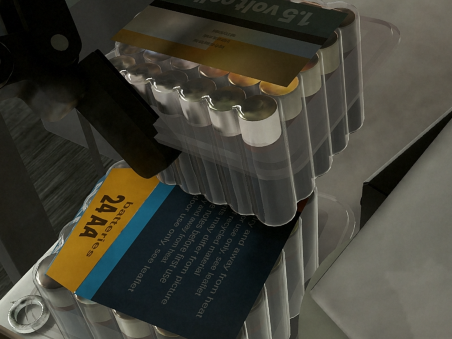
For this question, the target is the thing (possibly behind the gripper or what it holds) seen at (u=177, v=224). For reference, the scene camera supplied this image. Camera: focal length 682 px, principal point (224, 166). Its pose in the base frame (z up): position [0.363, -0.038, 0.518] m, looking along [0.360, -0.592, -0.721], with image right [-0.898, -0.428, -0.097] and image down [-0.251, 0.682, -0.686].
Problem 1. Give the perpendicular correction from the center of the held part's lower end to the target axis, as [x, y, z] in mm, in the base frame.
[11.3, 28.8, 0.0]
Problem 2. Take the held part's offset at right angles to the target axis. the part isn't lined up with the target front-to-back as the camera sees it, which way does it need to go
forward, toward the camera
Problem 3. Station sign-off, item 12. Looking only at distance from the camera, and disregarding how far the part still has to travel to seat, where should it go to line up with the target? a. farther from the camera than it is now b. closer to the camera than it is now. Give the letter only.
b
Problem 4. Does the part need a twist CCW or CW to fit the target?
It needs a 9° twist CCW.
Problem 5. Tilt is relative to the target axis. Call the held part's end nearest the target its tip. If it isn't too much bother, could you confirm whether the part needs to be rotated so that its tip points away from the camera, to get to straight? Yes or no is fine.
Yes
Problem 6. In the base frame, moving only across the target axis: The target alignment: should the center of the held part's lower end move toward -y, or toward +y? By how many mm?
28.8 mm +y
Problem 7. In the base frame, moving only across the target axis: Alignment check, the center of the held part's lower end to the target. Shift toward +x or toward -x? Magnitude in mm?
11.3 mm +x
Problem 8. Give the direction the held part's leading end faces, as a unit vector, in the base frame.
[-0.09, 0.00, -1.00]
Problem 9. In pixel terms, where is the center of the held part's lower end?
(242, 142)
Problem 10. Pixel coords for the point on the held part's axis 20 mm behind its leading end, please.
(231, 94)
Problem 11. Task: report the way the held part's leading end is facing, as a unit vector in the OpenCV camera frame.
[0.18, 0.71, 0.68]
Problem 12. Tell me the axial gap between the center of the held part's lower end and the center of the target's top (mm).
14.4
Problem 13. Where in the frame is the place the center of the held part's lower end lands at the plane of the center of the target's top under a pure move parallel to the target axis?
(245, 172)
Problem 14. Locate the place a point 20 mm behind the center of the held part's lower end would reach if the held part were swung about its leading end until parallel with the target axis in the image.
(237, 96)
